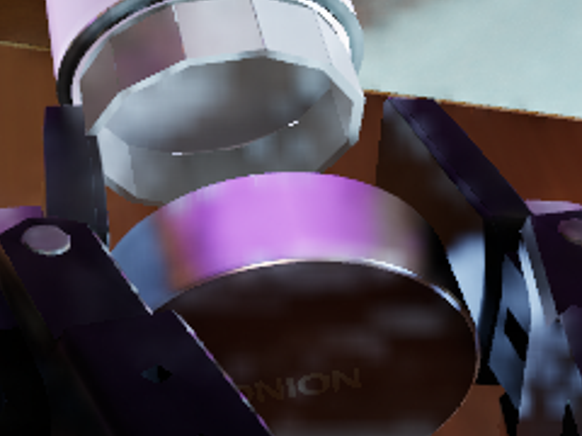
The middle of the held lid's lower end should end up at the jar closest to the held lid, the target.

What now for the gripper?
Tilt the held lid's tail end 13 deg to the far side, pivoting on its leading end. Move the held lid 4.4 mm to the near side. Then push it straight on.
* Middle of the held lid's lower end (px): (267, 296)
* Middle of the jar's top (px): (225, 137)
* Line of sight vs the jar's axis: 57 deg
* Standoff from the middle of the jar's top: 21.1 mm
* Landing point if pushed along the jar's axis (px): (233, 154)
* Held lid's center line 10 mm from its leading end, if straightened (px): (286, 374)
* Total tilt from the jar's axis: 13 deg
